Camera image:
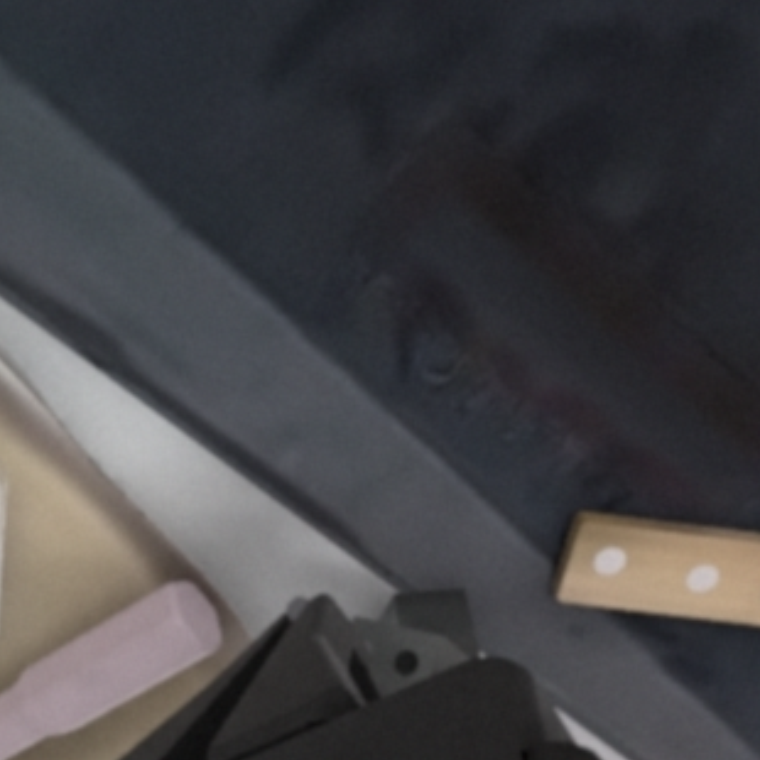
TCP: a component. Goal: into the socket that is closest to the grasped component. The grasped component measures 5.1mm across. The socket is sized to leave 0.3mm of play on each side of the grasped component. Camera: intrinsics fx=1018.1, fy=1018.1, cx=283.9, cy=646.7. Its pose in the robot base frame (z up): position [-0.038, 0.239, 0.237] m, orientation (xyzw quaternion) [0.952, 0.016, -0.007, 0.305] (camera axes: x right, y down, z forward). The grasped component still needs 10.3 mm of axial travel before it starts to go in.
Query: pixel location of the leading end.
[360, 651]
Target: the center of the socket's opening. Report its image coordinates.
[406, 662]
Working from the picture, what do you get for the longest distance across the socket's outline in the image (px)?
27
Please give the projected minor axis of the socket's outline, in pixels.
24
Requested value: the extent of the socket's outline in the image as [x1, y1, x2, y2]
[393, 649, 418, 675]
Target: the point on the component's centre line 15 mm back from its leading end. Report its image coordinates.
[326, 628]
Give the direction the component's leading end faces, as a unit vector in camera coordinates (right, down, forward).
[0.51, 0.31, 0.80]
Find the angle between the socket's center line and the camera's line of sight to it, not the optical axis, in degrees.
24
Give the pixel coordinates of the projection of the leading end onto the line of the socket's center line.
[389, 651]
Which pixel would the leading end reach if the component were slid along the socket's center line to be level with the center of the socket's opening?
[377, 663]
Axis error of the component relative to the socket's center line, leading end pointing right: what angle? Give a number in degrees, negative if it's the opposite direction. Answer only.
5
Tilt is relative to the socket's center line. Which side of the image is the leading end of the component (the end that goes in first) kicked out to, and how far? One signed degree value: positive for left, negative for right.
-5°
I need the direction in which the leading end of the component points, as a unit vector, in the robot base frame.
[0.52, -0.70, -0.48]
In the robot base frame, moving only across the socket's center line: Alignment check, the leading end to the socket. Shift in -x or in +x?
+x
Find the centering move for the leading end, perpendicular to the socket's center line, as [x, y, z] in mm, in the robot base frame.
[5.8, 1.9, 2.2]
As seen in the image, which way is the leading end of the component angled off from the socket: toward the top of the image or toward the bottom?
bottom
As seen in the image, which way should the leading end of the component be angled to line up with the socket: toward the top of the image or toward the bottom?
top
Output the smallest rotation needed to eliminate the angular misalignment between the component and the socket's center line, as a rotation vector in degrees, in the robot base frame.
[4, 5, -3]
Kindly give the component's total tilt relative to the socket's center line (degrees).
7
